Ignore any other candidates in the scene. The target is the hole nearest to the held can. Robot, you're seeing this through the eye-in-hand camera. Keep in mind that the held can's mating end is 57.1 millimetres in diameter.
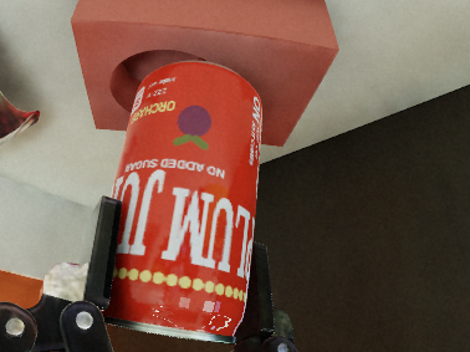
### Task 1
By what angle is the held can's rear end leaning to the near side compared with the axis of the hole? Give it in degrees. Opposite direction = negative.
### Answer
-1
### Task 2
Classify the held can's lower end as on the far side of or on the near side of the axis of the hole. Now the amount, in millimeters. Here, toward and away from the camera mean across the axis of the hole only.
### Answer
Near side, 8.5 mm
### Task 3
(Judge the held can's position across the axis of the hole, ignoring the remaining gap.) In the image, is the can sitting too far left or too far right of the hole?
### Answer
Right
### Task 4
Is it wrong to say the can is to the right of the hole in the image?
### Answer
No
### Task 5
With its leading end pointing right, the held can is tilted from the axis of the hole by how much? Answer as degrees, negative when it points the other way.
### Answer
5
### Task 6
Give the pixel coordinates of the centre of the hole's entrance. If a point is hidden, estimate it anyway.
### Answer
(168, 91)
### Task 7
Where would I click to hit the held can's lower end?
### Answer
(200, 95)
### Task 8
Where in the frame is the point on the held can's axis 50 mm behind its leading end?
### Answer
(184, 195)
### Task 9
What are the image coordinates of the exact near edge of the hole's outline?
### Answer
(169, 49)
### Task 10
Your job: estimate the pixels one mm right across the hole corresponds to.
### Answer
2.0
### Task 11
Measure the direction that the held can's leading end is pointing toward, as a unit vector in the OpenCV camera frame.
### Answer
[0.15, -0.91, 0.39]
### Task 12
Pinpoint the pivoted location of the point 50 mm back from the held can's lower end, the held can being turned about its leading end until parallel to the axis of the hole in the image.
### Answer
(195, 195)
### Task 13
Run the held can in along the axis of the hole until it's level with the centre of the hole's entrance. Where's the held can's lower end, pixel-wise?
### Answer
(201, 83)
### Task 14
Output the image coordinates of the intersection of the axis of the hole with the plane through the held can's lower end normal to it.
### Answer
(167, 103)
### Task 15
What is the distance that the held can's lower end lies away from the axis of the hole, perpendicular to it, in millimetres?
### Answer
17.5 mm
